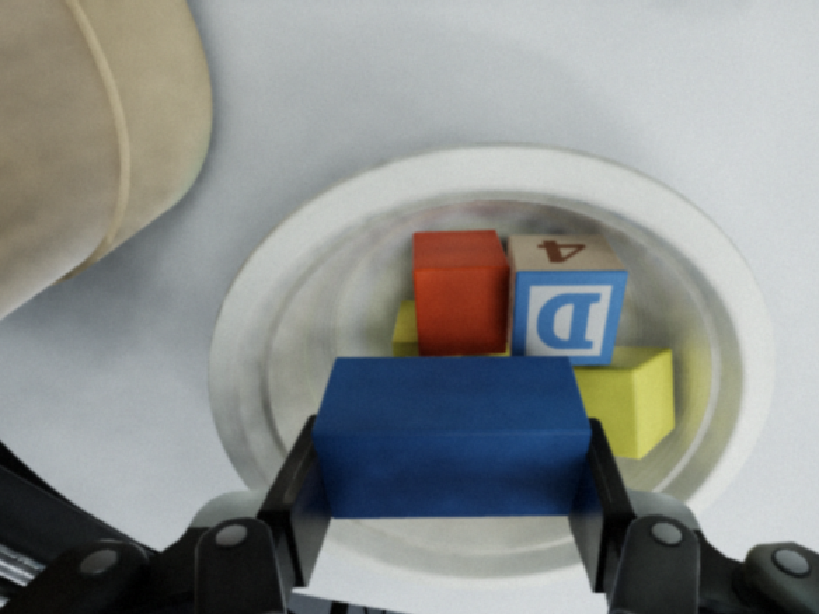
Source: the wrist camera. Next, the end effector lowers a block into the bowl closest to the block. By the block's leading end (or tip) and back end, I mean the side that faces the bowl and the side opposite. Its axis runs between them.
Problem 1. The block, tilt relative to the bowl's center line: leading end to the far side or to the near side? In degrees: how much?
0 deg

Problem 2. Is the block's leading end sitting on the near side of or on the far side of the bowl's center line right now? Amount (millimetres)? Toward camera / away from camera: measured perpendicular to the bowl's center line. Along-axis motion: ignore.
Near side, 16.6 mm

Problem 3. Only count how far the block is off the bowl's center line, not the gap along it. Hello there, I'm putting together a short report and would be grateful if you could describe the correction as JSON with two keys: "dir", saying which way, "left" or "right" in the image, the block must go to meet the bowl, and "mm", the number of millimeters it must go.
{"dir": "right", "mm": 10.3}

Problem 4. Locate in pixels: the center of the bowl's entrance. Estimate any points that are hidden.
(491, 441)

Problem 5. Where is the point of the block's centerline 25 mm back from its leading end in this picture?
(453, 467)

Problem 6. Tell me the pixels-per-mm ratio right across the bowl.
3.5

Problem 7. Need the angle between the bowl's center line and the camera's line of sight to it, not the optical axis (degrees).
43 deg

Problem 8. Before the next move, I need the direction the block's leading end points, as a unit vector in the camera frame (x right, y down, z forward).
[-0.03, -0.63, 0.78]

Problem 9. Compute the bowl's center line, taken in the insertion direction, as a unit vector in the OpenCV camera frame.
[-0.01, -0.63, 0.78]

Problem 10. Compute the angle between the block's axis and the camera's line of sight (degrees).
39 deg

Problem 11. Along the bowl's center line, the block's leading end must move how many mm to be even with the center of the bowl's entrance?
1.2 mm

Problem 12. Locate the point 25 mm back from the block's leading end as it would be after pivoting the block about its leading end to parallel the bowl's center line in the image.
(451, 466)

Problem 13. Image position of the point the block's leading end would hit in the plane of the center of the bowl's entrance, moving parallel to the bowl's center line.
(453, 396)
